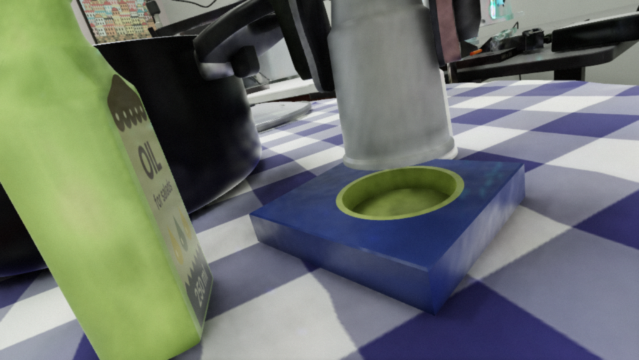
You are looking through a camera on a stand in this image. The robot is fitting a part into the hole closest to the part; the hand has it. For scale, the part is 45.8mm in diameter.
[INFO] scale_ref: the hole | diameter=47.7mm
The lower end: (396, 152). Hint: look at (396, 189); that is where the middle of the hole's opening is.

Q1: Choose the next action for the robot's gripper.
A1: Tilt the part's top 3.4° closer to the camera, pivoting on its lower end. Move the part 2.5 mm left and 4.4 mm closer to the camera. Then push it straight in.
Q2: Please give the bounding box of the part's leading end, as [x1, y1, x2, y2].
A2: [344, 138, 454, 170]
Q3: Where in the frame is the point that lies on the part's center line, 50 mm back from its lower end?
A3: (377, 27)
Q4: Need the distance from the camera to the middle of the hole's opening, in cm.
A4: 14.3 cm
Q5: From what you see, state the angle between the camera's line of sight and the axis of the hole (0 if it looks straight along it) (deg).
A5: 66.5°
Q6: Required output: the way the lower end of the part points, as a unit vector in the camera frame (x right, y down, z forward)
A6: [0.21, 0.94, 0.28]
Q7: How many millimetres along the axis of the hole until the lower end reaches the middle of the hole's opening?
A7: 14.5 mm
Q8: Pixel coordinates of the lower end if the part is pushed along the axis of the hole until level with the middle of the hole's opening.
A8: (401, 184)
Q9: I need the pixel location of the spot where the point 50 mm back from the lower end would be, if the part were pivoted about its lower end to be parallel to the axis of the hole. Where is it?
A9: (375, 26)
